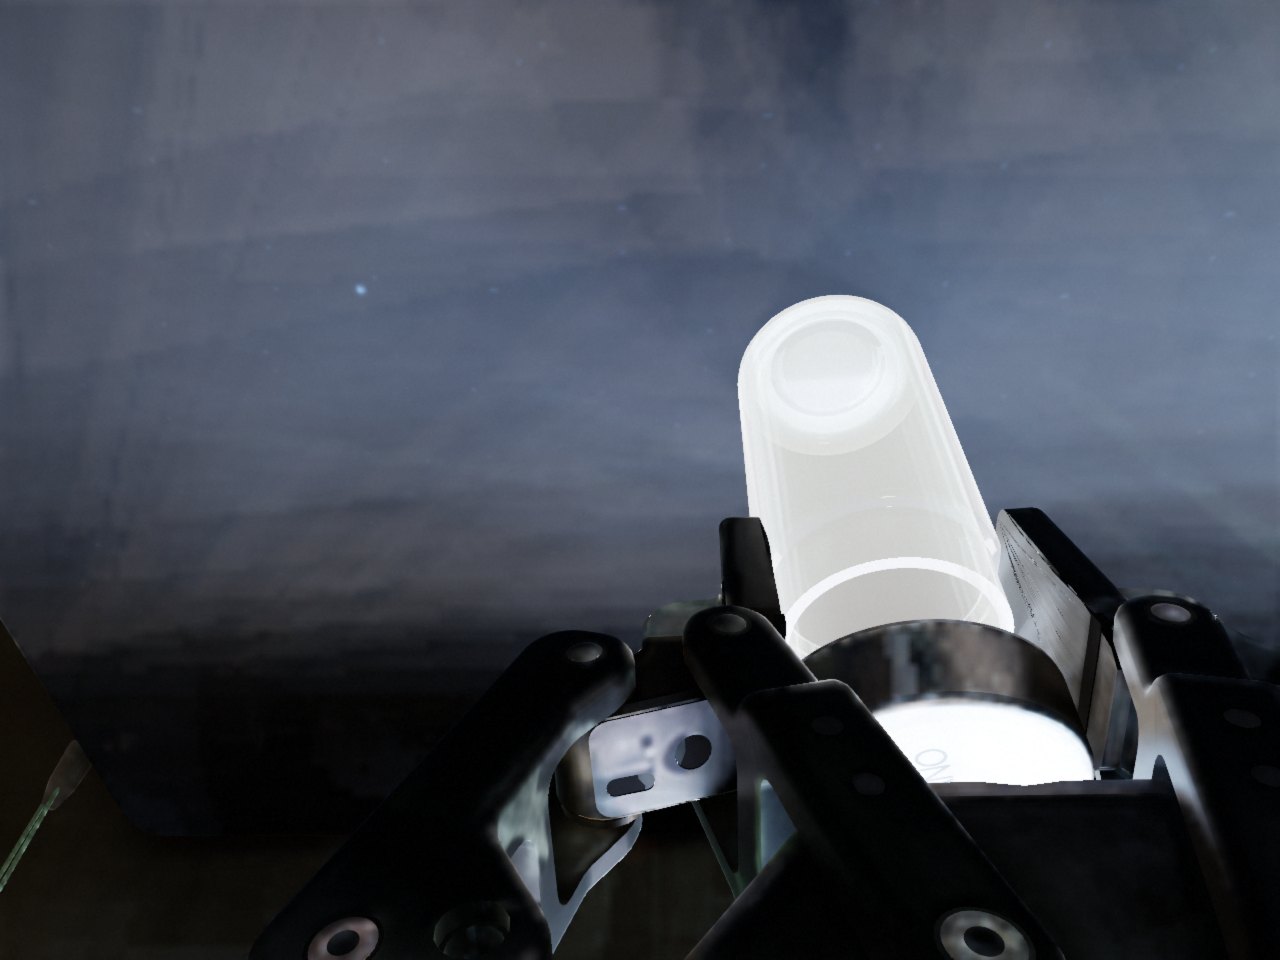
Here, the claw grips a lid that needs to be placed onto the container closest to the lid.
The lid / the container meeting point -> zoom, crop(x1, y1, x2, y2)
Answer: crop(680, 380, 1200, 900)
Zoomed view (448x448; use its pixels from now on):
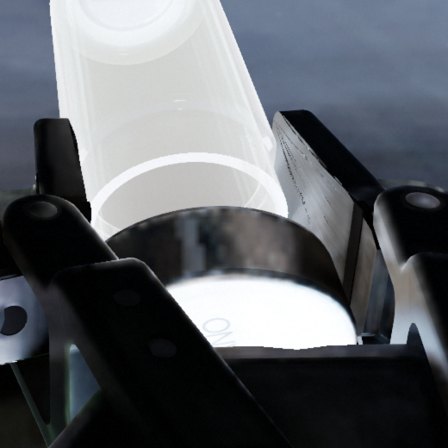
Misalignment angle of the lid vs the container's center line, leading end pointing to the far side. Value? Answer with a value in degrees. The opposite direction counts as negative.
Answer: -3.8
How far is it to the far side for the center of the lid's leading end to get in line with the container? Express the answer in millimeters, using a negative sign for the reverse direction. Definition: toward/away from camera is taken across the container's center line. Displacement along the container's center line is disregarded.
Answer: 2.6
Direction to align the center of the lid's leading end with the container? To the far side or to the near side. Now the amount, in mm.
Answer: 2.6 mm to the far side
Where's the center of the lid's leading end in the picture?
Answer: (199, 288)
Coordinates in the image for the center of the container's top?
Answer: (183, 228)
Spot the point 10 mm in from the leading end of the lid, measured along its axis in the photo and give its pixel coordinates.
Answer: (210, 340)
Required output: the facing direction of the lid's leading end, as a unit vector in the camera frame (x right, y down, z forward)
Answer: [0.02, -0.65, 0.76]
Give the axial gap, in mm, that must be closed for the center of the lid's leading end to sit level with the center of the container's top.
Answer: 16.5 mm
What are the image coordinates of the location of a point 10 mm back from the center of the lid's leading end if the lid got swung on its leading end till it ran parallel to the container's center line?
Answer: (210, 337)
